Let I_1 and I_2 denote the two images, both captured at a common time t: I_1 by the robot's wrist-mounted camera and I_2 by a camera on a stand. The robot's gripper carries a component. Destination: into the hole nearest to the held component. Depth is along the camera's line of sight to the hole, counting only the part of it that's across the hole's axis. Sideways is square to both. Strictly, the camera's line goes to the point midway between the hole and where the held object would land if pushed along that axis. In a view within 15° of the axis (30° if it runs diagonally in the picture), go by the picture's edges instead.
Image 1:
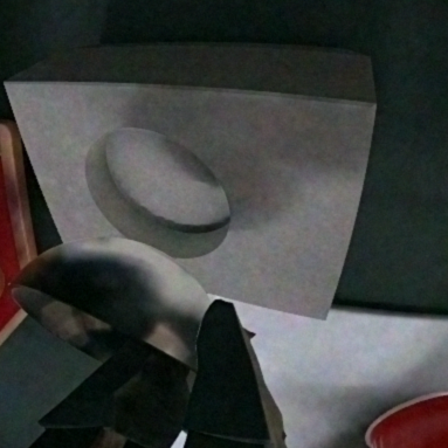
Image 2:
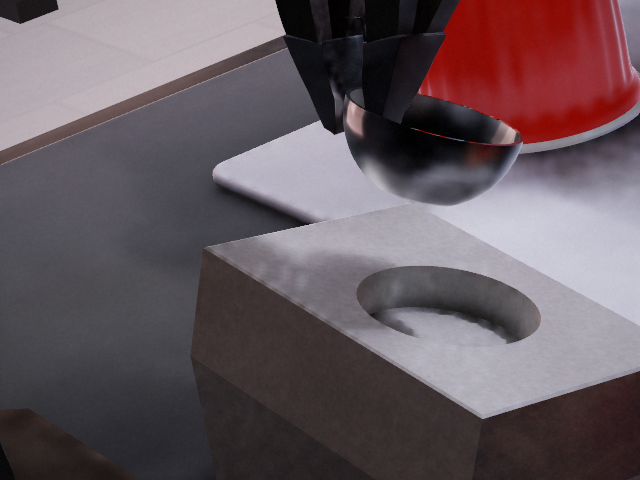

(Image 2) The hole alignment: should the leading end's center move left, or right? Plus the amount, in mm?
14.5 mm right

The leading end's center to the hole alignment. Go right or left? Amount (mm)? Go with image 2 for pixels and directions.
14.5 mm right

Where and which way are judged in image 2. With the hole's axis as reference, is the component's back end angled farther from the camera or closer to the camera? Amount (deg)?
8° farther

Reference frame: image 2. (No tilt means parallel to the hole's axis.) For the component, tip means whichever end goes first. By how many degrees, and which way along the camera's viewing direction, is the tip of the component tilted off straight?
8° toward the camera

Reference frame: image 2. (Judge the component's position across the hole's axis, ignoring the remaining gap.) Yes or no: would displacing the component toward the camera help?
Yes

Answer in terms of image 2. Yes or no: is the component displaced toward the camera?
No
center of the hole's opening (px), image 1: (151, 200)
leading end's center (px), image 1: (148, 269)
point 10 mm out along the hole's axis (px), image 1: (136, 220)
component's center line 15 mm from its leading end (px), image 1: (120, 321)
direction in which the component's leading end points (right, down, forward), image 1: [0.39, -0.67, 0.63]
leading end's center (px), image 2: (414, 191)
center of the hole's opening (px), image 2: (448, 304)
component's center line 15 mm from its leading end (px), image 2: (428, 140)
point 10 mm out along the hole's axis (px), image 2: (454, 272)
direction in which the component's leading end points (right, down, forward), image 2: [-0.24, 0.93, 0.26]
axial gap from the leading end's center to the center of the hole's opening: 29.5 mm
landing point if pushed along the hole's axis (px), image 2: (399, 286)
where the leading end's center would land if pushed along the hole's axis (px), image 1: (194, 197)

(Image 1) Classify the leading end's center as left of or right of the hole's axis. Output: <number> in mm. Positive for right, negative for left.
10.2

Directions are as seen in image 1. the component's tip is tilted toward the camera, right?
yes
